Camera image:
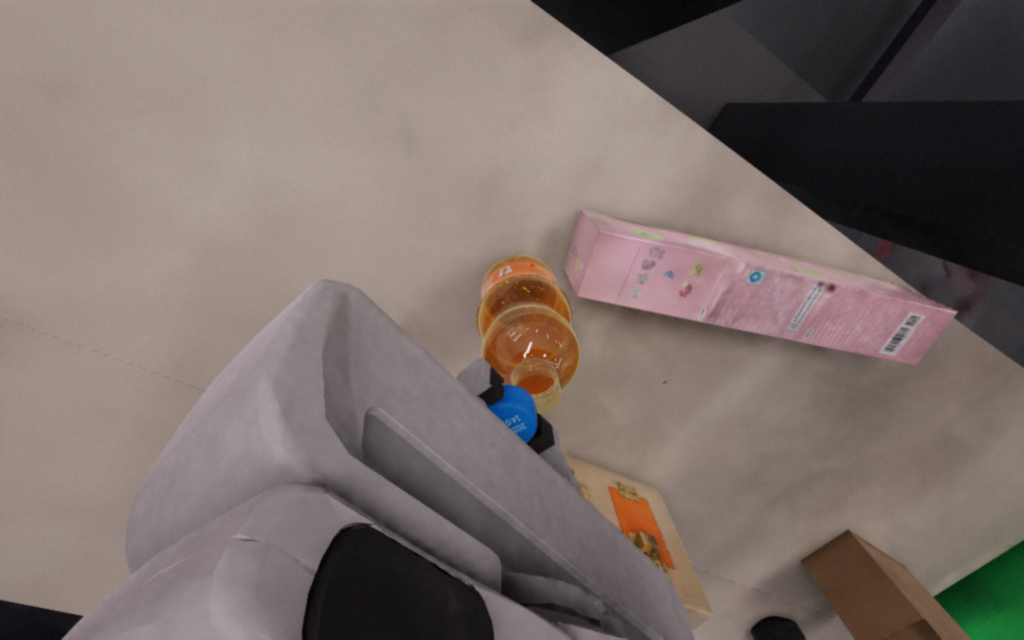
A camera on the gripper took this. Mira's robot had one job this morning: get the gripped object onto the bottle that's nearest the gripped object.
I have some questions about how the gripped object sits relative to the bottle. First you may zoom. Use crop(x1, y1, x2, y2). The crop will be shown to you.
crop(420, 310, 590, 480)
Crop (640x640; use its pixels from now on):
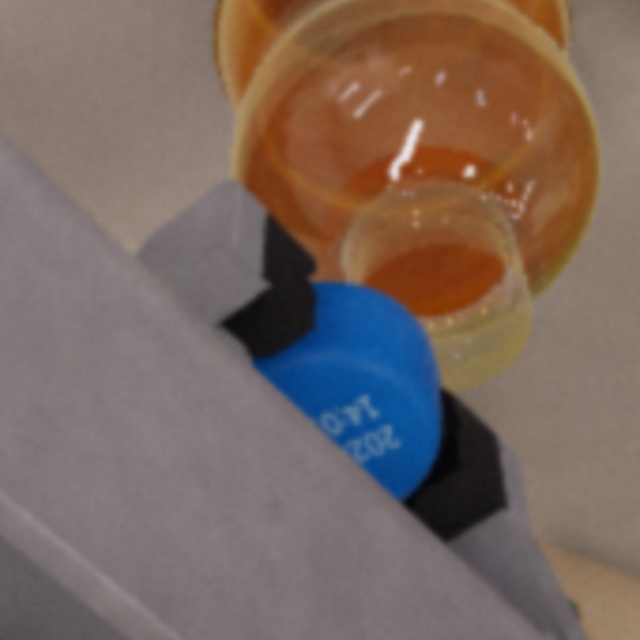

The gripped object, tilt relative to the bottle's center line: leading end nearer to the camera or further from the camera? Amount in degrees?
0°

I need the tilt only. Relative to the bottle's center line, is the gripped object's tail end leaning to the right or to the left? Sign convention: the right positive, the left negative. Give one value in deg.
-1

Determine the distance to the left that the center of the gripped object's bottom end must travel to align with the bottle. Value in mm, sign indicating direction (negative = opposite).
-16

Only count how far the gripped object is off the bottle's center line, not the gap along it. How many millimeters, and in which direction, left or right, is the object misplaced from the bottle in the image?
16 mm, left

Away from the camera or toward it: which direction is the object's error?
Toward the camera.

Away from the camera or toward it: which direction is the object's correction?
Away from the camera.
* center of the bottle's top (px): (436, 295)
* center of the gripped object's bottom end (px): (326, 369)
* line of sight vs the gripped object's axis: 38°
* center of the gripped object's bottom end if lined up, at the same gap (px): (453, 391)
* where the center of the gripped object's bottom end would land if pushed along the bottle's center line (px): (320, 274)
